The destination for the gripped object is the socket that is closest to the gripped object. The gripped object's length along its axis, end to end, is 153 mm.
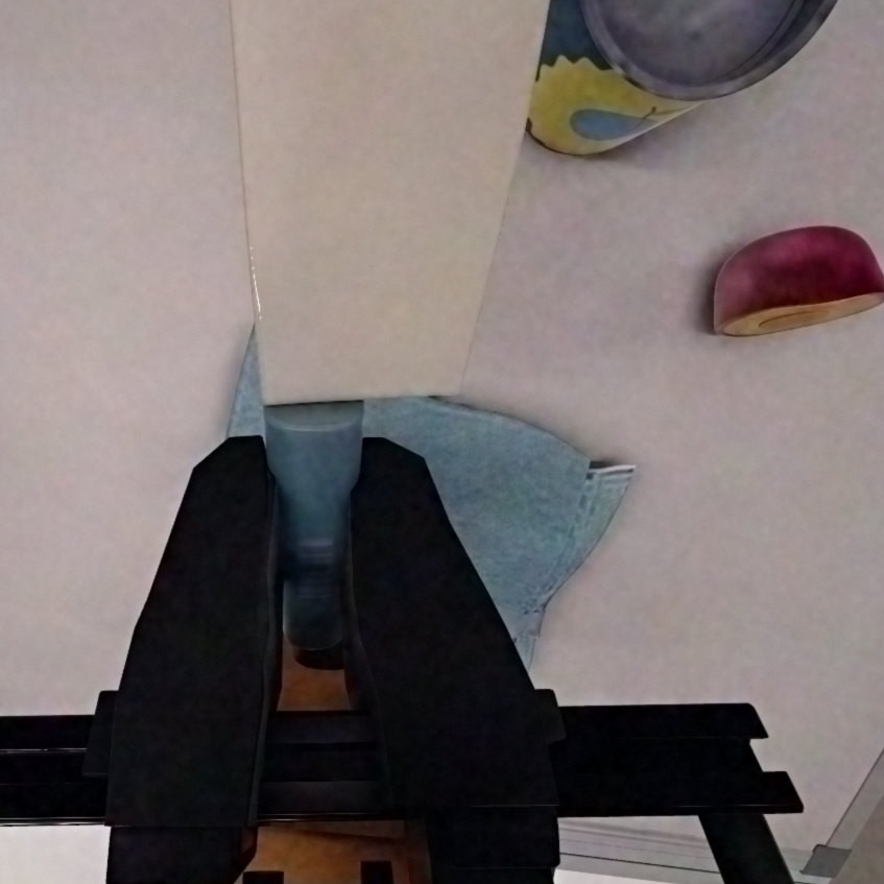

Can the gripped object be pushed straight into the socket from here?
No. Swing the gripped object's tail end 26° away from the camera, pivoting on its leading end. Shift the gripped object 3 mm right and 6 mm away from the camera. Then push it straight in.
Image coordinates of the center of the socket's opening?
(325, 646)
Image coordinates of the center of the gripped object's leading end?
(313, 647)
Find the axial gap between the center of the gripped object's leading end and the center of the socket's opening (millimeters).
4 mm
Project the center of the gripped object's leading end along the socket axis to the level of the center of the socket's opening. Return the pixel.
(313, 662)
